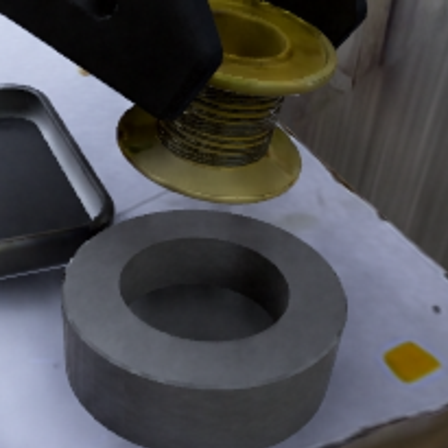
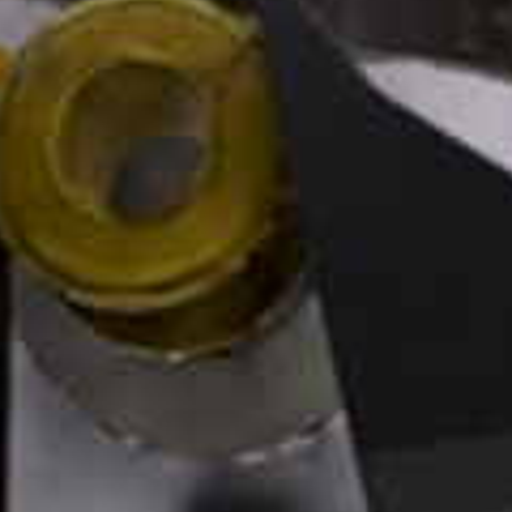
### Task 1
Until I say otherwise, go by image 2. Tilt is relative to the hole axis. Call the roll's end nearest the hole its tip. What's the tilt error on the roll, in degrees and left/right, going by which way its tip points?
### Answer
4.0° right
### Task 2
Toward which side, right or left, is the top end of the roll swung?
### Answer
left
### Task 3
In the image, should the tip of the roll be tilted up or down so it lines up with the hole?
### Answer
up
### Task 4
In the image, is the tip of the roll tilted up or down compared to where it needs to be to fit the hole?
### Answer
down
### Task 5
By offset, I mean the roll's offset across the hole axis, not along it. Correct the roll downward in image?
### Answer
No
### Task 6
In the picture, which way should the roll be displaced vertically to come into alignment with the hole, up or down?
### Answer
Up
